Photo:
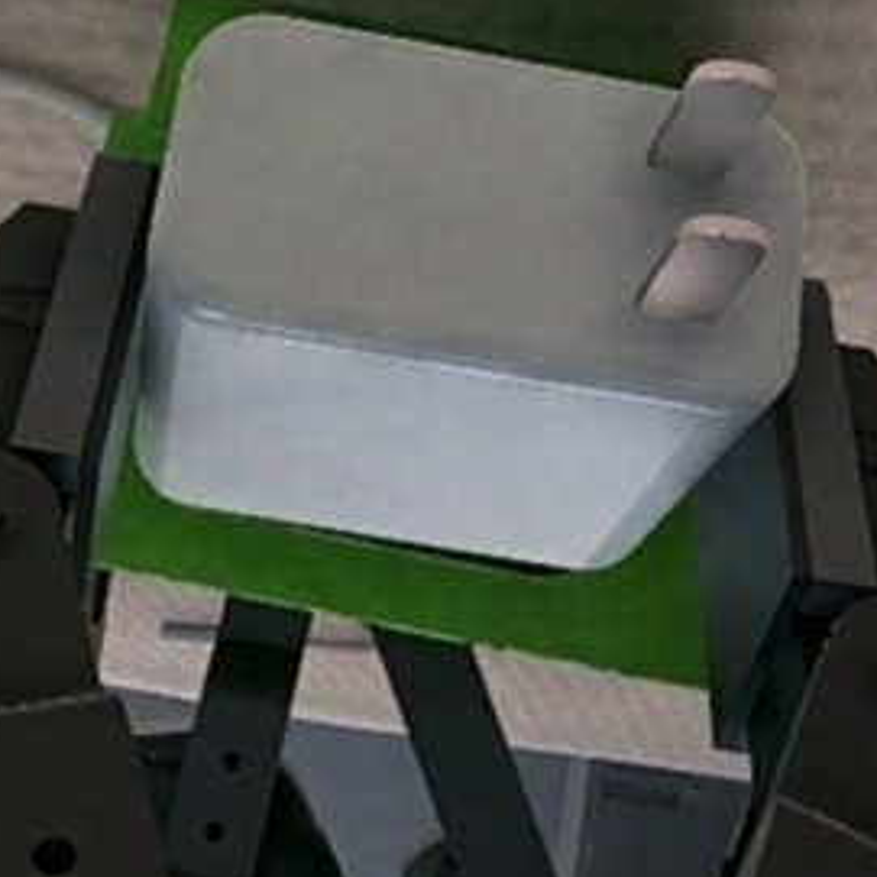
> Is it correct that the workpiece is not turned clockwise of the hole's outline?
Yes
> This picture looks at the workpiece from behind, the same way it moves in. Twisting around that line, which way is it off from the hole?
Counterclockwise.
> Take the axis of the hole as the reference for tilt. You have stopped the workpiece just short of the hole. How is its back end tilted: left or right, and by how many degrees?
Right, 6°
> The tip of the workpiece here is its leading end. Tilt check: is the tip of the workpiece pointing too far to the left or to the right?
left
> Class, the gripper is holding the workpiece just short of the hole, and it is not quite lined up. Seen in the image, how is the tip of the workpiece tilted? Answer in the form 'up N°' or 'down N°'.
down 17°
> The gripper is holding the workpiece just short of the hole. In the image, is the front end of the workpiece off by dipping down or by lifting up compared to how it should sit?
down
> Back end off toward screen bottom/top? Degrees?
Toward screen top, 17°
